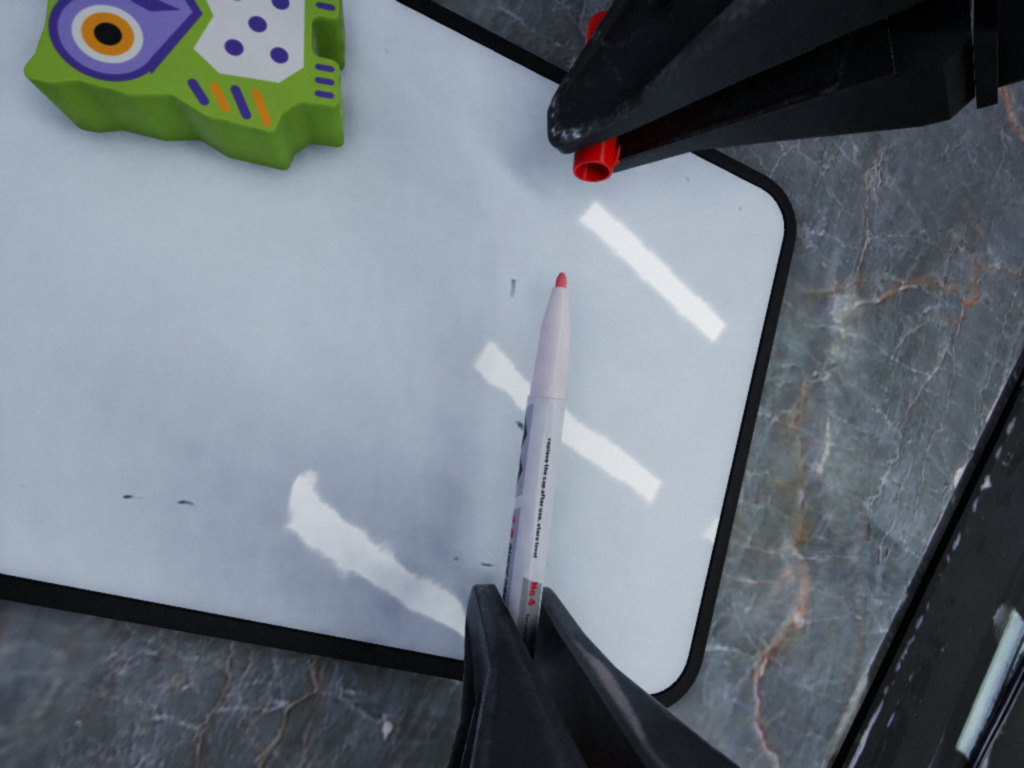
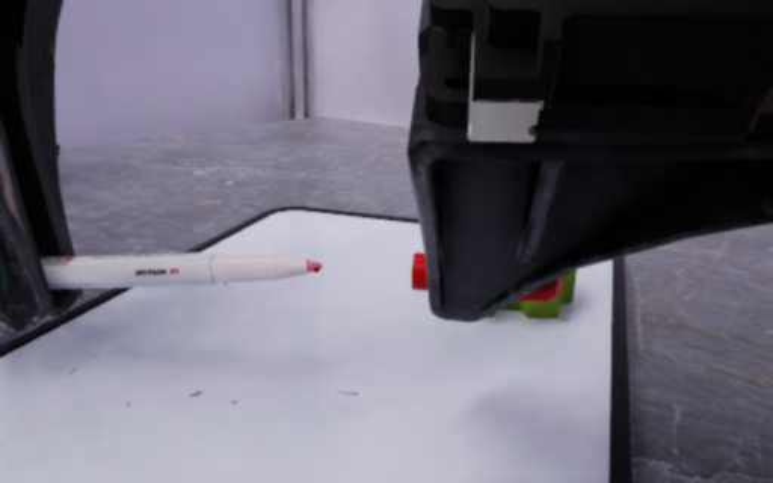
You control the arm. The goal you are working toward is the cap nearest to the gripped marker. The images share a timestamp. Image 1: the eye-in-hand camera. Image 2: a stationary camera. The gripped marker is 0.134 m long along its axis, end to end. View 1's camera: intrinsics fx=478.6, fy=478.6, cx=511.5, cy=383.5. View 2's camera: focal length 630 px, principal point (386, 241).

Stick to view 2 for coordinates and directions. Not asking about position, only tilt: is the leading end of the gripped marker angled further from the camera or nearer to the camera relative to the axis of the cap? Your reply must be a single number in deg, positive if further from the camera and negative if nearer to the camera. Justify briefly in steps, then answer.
Leading end at (322, 266)
50 mm back along its center line: (164, 270)
If it were straight, that would be at (163, 258)
The difference has a component of 1.3 px further from the camera
At about 1.59 px/mm, that's 1.3 / 1.59 = 0.8 mm
Its tail end leans asin(0.8 / 50) = 1° that way, so its leading end points nearer to the camera
Final answer: -1

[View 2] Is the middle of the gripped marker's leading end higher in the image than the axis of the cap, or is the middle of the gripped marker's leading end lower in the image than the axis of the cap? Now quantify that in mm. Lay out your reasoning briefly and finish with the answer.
Leading end at (322, 266), cap at (413, 271)
Gap along the axis ≈ 27.8 mm
Pushed straight in, it lands at (415, 271)
Its miss has a component of 0.0 px toward the bottom of the picture
Scale that way ≈ 3.5 px/mm
Offset = 0.0 / 3.5 = 0.0 mm
Final answer: 0.0 mm

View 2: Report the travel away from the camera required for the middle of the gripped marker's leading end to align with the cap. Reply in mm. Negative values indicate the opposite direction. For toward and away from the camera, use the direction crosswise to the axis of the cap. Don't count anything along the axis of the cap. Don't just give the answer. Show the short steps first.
View 2: leading end at (322, 266), cap at (413, 271)
View 1: leading end at (562, 272), cap at (592, 172)
Let g be the gap along the axis, d the offset away from view 2's camera, and s the offset downward in view 2
s ≈ 0.0 mm
In view 2 it looks 27.2 mm out along the axis: 1.0 g - 0.09 d = 27.2
In view 1 it looks -4.9 mm across the axis (right is positive): -1.0 d - 0.01 s = -4.9
Solving: g = 27.6 mm, d = 4.9 mm
Final answer: -4.9

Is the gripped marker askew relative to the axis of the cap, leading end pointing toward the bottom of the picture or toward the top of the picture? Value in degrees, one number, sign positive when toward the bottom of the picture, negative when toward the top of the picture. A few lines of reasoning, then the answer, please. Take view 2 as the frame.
Leading end at (322, 266)
50 mm back along its center line: (164, 270)
If it were straight, that would be at (163, 258)
The difference has a component of 12.1 px toward the bottom of the picture
At about 3.26 px/mm, that's 12.1 / 3.26 = 3.7 mm
Its tail end leans asin(3.7 / 50) = 4° that way, so its leading end points toward the top of the picture
Final answer: -4
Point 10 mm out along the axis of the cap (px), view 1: (588, 208)
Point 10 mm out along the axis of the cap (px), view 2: (378, 269)
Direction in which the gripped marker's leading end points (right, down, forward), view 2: [0.99, -0.03, -0.15]
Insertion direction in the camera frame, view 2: [0.99, 0.04, -0.14]
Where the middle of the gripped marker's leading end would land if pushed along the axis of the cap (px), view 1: (573, 171)
